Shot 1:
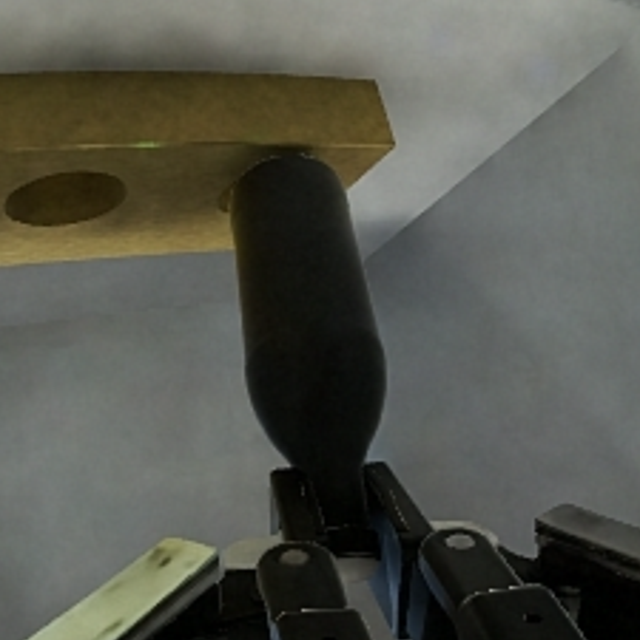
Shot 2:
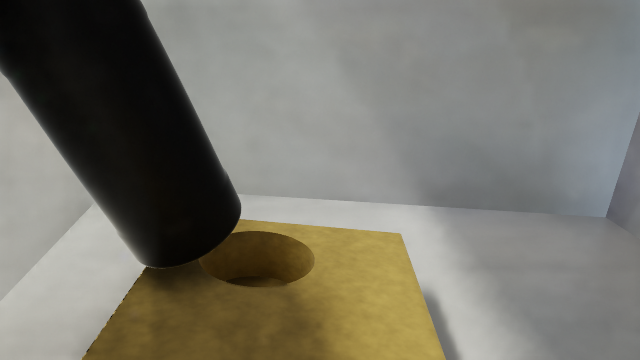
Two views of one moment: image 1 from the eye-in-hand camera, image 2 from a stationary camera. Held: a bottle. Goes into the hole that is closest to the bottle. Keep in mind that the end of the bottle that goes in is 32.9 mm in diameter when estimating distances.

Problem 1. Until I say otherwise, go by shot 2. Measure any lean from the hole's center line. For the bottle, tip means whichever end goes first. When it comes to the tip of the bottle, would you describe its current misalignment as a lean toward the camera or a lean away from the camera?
Away

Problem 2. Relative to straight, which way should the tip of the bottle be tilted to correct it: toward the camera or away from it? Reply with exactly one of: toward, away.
toward

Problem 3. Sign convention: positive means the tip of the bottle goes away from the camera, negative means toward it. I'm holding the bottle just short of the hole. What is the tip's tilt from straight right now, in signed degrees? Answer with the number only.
11

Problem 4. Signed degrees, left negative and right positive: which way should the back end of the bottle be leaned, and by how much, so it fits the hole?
+24°

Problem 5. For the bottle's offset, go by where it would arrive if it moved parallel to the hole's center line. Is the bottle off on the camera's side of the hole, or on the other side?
the camera's side

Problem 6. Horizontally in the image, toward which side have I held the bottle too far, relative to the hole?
The left.

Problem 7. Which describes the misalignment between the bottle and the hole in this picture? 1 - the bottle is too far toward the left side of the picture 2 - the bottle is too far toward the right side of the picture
1
